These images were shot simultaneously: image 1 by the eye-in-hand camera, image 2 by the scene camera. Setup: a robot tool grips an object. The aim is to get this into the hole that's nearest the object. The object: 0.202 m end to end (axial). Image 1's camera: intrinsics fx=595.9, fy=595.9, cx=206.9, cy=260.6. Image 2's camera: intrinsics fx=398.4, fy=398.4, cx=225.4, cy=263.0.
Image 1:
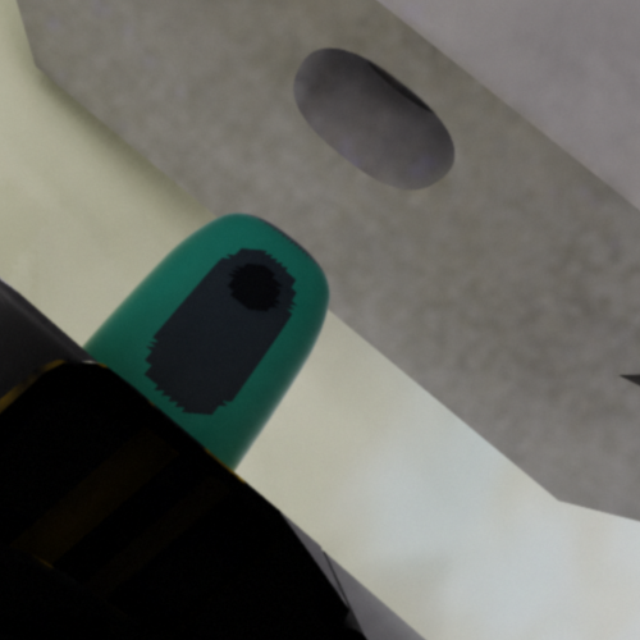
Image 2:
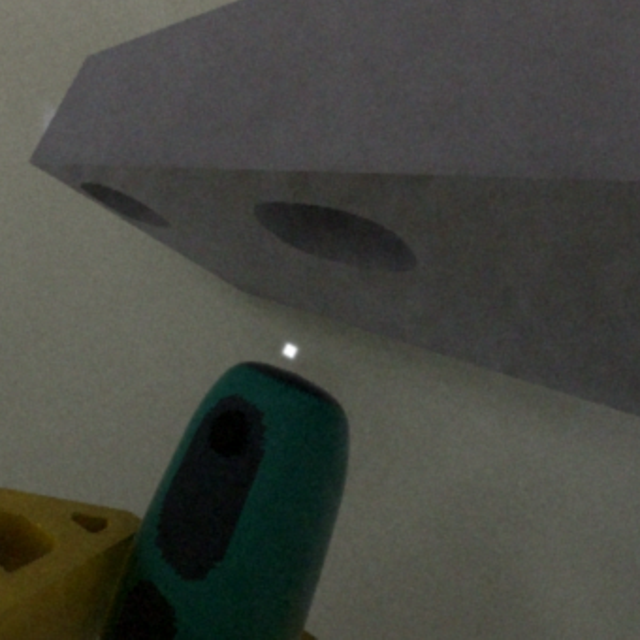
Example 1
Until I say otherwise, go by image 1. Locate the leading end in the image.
x=285, y=243
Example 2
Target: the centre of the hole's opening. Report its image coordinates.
x=368, y=124
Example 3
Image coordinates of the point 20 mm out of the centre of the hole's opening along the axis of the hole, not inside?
x=300, y=205
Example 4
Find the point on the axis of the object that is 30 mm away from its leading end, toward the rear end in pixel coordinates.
x=173, y=386
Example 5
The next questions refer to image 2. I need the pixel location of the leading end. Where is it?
x=294, y=372
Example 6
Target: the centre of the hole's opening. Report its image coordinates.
x=329, y=238
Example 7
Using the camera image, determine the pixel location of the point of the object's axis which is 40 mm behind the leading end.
x=205, y=604
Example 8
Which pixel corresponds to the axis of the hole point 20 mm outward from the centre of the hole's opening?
x=291, y=334
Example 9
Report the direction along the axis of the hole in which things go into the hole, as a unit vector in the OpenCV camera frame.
[0.40, -0.90, 0.17]
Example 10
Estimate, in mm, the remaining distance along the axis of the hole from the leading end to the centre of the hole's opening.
26.2 mm
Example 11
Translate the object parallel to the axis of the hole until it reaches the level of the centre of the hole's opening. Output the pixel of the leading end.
x=343, y=245
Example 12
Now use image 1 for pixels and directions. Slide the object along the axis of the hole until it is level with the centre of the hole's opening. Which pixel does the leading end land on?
x=372, y=137
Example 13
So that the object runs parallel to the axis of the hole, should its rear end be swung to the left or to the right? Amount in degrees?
Left, 1 degree
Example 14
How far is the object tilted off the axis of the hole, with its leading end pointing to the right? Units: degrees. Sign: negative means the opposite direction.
-1
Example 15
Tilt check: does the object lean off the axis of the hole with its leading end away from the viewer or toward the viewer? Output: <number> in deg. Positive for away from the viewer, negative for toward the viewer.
+2
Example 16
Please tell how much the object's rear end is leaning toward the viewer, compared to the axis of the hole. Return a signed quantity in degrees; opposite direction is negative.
+2
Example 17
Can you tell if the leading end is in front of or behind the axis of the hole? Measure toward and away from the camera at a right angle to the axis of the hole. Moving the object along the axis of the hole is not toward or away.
Behind
